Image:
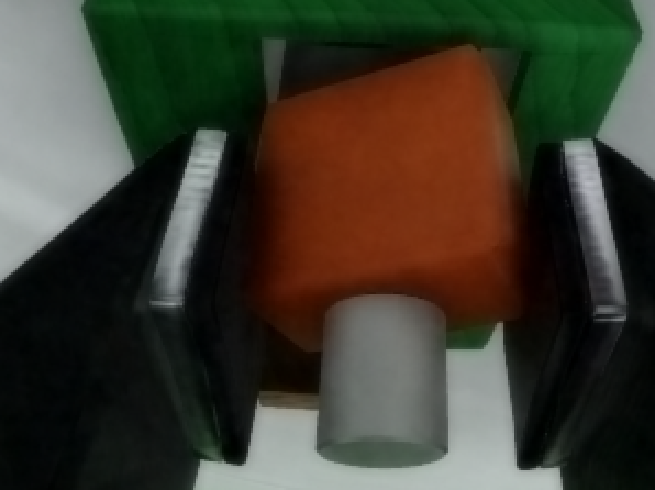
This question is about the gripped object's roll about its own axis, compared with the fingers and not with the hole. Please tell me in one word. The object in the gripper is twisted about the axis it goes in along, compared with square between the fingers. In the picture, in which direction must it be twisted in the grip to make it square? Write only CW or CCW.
CW

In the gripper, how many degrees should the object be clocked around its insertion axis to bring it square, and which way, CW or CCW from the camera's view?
25° CW

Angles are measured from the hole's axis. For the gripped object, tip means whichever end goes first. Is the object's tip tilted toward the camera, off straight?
No.

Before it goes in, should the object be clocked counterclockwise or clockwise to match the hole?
clockwise

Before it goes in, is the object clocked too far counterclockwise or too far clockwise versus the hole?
counterclockwise

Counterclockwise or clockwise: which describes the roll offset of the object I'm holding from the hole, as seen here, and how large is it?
Counterclockwise, 27°.
